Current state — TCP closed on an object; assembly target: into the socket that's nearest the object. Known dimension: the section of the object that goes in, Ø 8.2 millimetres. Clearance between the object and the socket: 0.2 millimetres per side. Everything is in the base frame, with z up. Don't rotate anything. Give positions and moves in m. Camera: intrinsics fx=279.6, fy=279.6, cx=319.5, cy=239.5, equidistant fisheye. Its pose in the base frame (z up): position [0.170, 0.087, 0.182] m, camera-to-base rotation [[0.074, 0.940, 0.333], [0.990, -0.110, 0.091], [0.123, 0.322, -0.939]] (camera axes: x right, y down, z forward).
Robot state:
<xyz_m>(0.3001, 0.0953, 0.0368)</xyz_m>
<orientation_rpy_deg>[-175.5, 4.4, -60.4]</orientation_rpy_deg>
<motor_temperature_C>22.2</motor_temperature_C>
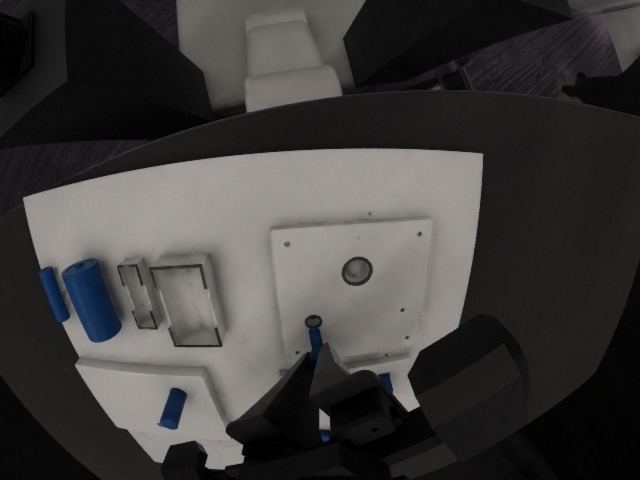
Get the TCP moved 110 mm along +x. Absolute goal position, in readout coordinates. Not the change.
(0.4101, 0.0953, 0.0368)
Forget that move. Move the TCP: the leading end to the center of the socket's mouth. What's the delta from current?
(-0.0053, 0.0004, -0.0037)
